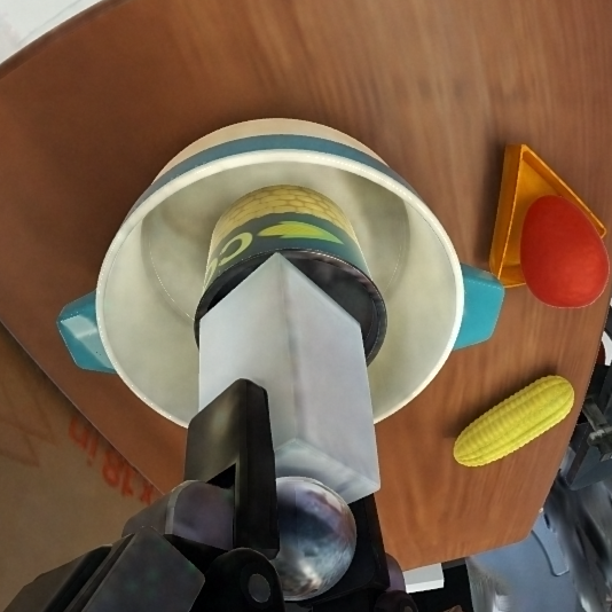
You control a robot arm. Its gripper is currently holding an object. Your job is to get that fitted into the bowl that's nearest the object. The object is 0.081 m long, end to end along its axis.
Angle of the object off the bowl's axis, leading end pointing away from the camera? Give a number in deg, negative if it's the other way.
-1
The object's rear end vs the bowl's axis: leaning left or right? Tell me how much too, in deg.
0°
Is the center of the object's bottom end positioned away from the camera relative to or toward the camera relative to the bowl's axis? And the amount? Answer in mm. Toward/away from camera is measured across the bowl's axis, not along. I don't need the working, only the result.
Toward, 13.0 mm
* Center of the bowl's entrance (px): (282, 338)
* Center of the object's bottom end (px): (281, 320)
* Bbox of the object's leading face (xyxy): [198, 249, 361, 377]
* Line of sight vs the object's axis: 40°
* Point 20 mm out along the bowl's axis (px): (285, 382)
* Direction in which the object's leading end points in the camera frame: [0.01, -0.72, 0.69]
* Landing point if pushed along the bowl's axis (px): (280, 306)
